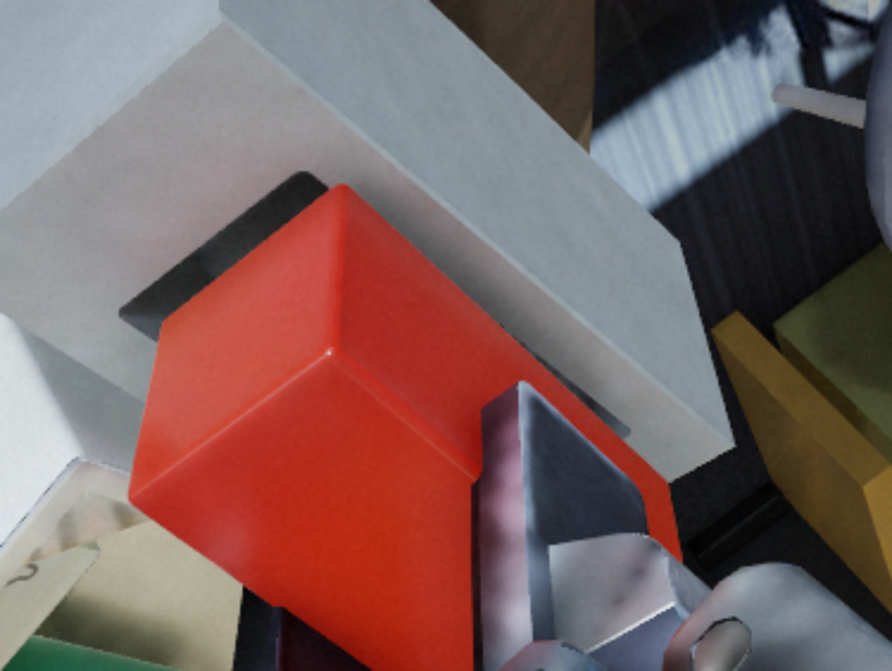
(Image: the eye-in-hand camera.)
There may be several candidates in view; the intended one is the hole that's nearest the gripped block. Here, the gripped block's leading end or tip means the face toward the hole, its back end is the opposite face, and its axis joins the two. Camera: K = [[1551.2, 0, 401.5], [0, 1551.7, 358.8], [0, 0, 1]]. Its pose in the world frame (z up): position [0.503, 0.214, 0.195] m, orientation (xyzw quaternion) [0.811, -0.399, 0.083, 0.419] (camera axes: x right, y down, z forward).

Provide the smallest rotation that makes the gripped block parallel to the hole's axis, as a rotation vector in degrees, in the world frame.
[7, -2, 3]
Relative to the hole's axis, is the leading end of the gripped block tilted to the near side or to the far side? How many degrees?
Far side, 8°
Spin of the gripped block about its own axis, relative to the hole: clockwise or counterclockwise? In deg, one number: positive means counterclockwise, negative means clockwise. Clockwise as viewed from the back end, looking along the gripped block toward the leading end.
0
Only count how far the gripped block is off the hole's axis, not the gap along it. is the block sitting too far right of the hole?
yes
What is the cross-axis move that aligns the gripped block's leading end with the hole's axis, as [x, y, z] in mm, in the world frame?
[-3.3, 1.9, -1.7]
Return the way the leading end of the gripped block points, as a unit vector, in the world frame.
[0.29, -0.37, -0.88]
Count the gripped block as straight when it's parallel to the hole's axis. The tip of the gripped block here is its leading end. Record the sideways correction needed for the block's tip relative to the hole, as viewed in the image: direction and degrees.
Left, 3°
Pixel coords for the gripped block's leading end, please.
(425, 403)
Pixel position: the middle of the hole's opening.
(388, 376)
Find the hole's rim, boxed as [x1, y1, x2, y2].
[112, 167, 635, 538]
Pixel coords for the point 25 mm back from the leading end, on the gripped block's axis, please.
(429, 553)
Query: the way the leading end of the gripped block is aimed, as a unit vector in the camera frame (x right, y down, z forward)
[-0.01, -0.62, 0.78]
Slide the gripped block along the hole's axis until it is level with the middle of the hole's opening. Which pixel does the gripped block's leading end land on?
(422, 370)
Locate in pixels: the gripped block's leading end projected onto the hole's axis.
(390, 408)
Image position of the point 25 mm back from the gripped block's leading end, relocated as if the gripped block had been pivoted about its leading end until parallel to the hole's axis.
(441, 573)
